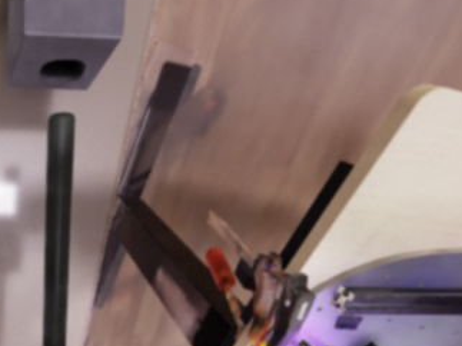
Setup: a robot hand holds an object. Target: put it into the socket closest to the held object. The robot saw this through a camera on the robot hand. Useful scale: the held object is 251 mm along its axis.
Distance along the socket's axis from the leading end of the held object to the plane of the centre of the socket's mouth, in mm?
14.6 mm
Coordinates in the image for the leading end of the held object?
x=61, y=114
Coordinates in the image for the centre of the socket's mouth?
x=61, y=71
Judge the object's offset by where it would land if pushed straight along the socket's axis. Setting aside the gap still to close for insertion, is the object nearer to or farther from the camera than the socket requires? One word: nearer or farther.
nearer
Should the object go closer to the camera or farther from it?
Farther
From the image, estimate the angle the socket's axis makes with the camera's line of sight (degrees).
65 degrees
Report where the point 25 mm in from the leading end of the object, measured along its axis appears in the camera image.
x=58, y=210
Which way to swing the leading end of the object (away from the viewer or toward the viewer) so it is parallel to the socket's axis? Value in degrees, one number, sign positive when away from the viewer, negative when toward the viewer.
7
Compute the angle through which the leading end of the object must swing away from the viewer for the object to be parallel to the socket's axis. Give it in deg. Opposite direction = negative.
7
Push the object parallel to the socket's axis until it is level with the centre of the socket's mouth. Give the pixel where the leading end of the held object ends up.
x=63, y=56
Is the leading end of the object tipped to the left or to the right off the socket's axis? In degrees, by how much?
left, 1 degree
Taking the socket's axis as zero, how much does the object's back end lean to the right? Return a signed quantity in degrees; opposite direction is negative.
1
